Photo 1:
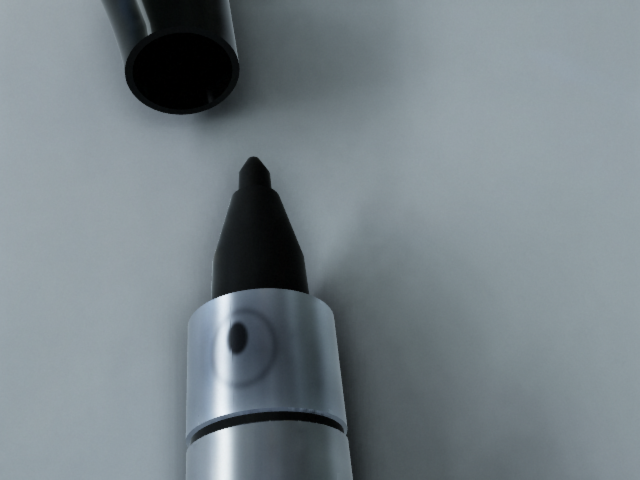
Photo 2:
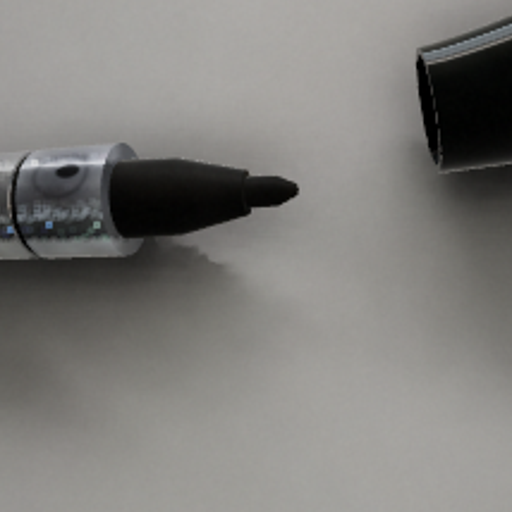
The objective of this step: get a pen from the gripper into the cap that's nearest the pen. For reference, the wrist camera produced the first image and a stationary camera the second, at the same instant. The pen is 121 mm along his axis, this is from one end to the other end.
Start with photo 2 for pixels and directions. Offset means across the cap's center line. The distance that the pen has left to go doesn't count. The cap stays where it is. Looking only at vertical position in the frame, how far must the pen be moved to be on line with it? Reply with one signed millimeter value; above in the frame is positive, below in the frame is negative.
+6.7 mm

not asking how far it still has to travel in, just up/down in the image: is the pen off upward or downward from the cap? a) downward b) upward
a

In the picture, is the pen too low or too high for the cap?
It's too low in the picture.

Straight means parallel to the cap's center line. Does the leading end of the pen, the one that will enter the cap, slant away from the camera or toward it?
toward

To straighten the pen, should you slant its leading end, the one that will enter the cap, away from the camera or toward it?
away

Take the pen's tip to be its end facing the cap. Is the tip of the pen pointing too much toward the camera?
Yes

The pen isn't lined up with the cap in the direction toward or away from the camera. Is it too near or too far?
Too near

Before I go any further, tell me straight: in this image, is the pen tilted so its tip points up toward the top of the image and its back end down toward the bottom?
No

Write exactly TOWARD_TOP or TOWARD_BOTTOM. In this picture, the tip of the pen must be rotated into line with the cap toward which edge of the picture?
TOWARD_TOP
